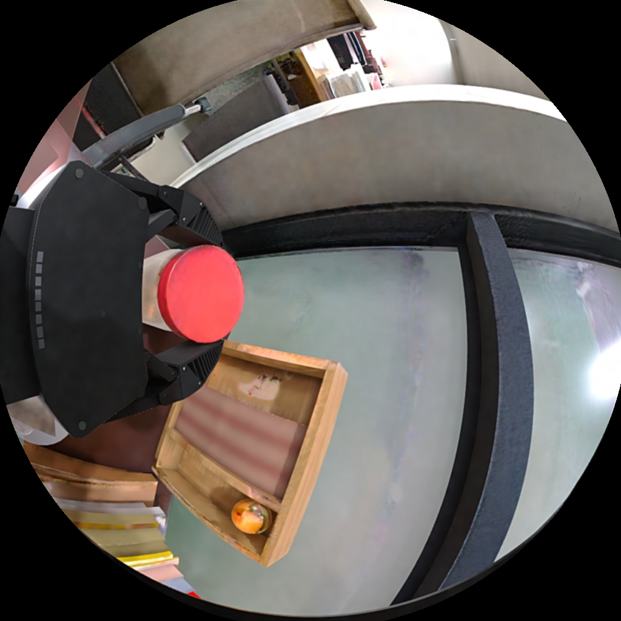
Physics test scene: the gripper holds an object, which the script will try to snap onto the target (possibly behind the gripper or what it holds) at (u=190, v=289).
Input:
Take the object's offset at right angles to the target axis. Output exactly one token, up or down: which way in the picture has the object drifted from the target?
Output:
down
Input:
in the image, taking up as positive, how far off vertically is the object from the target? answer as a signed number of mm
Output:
-3.1 mm
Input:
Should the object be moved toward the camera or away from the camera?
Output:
toward the camera
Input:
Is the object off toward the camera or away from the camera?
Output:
away from the camera
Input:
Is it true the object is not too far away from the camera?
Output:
No
